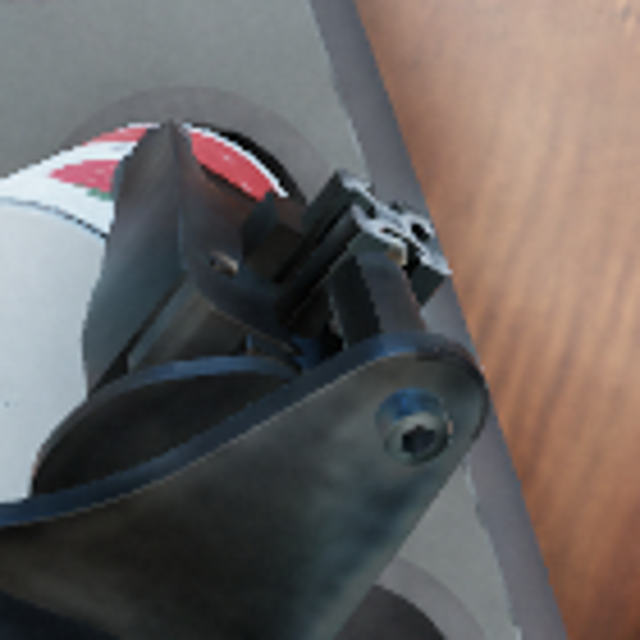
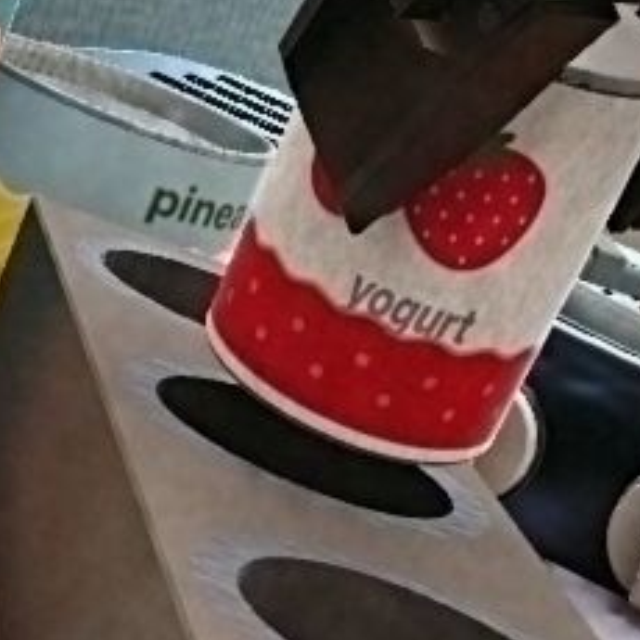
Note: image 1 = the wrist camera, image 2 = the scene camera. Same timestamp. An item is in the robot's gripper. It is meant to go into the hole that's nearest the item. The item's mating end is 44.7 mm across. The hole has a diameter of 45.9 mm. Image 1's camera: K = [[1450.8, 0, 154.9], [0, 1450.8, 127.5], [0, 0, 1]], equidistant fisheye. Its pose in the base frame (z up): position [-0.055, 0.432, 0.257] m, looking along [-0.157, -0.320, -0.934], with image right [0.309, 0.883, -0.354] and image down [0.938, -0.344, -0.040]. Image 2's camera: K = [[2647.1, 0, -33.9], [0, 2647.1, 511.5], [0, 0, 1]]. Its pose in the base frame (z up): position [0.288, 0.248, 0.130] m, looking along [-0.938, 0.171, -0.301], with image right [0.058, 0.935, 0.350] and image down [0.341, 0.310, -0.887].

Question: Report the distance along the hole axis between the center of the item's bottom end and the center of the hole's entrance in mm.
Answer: 11 mm

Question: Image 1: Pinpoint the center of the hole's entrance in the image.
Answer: (181, 265)

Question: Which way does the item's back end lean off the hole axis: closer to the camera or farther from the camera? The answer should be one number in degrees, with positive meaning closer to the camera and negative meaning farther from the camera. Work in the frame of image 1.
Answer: 0

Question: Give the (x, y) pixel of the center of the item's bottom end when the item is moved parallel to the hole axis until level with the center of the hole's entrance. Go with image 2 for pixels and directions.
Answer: (317, 449)

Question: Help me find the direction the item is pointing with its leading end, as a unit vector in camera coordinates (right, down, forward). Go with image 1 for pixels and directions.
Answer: [0.32, -0.16, 0.94]

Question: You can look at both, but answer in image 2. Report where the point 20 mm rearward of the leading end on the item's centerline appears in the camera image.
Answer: (403, 260)

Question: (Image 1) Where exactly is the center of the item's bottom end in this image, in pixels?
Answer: (169, 266)

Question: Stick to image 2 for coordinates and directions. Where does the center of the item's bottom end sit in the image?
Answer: (347, 380)

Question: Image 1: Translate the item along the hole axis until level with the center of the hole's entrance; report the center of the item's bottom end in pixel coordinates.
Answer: (193, 262)

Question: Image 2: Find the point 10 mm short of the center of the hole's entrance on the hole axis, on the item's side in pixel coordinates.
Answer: (331, 382)

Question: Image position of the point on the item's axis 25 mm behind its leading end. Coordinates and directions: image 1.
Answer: (112, 311)

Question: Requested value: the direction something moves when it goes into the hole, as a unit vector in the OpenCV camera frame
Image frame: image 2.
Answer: [-0.35, 0.89, 0.30]

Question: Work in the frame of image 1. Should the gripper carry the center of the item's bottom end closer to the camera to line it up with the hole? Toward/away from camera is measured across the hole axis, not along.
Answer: no

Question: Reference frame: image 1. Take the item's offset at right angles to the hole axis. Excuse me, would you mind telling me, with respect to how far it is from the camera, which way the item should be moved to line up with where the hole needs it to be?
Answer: Farther from the camera

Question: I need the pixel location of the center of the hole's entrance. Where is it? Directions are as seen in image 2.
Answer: (304, 445)

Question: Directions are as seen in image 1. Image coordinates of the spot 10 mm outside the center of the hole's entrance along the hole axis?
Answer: (159, 269)

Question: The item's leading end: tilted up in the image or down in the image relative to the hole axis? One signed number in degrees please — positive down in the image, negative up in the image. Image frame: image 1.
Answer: -12

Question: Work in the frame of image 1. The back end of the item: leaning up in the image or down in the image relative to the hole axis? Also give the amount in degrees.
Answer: 12° down
